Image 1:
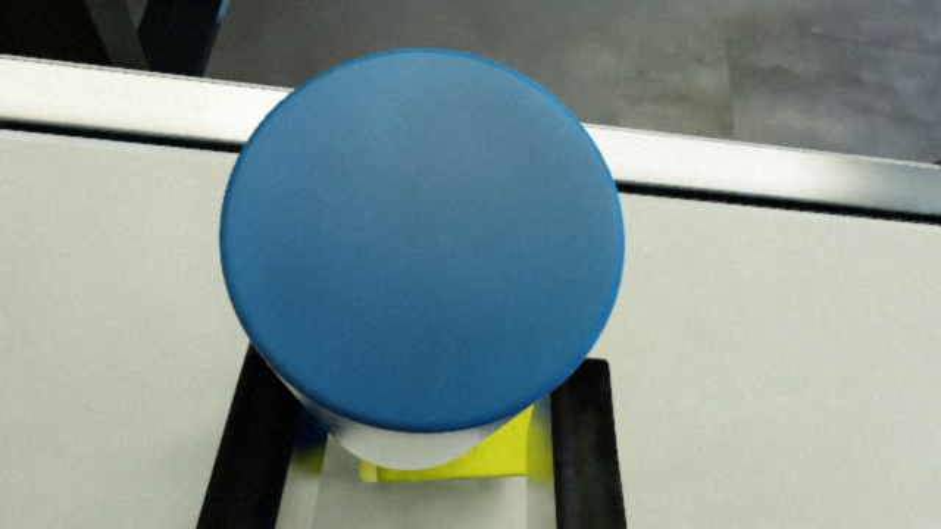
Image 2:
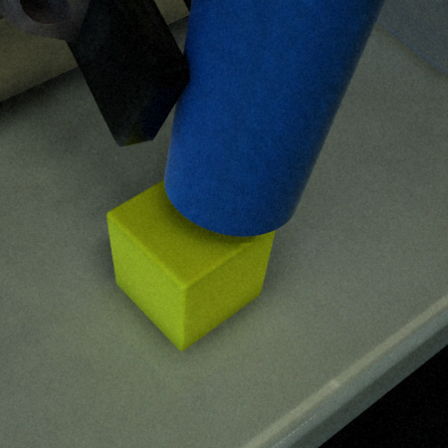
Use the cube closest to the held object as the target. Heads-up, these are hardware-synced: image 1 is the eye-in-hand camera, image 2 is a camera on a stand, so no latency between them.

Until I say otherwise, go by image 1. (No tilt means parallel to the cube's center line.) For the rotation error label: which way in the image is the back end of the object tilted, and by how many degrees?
Left, 7°
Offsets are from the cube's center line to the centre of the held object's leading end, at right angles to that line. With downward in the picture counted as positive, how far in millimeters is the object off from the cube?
-2.2 mm
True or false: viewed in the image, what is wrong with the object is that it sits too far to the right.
False
